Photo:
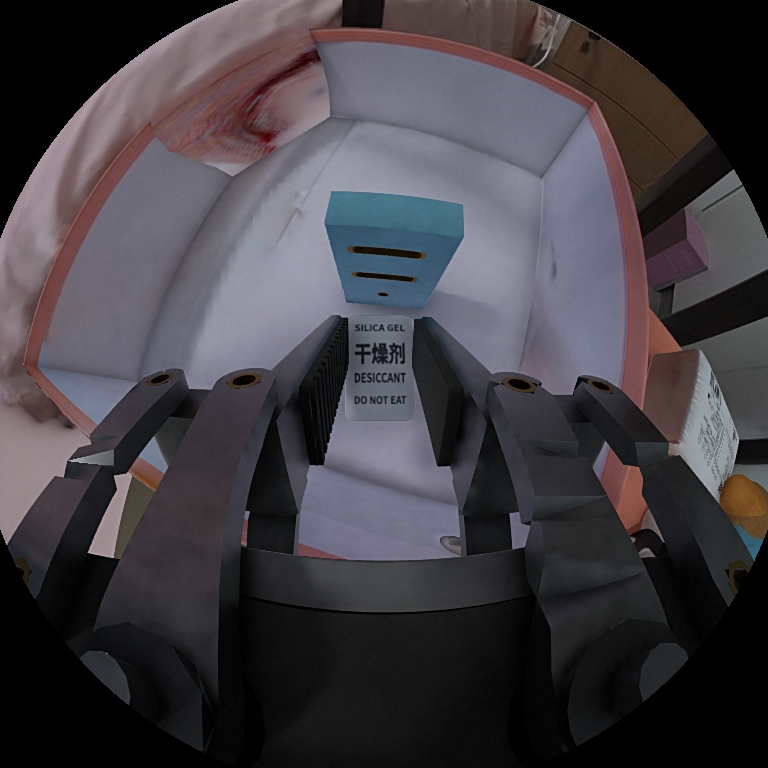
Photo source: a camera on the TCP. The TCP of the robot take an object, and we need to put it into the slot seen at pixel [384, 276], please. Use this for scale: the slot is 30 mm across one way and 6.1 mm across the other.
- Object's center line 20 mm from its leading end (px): (380, 360)
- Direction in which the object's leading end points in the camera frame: [-0.01, -0.99, 0.12]
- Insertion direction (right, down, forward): [0.09, -1.00, 0.05]
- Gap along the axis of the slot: 26.0 mm
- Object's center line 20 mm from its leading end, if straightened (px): (375, 360)
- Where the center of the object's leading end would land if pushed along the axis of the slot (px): (385, 261)
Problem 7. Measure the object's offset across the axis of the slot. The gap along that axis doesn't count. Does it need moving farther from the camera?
Yes.
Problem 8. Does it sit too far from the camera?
No.
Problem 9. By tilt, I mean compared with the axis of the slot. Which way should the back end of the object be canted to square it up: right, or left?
It should be canted left.
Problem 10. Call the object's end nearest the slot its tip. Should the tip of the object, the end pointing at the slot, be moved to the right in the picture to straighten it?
Yes
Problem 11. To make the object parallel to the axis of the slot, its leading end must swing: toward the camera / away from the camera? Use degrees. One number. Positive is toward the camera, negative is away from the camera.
4
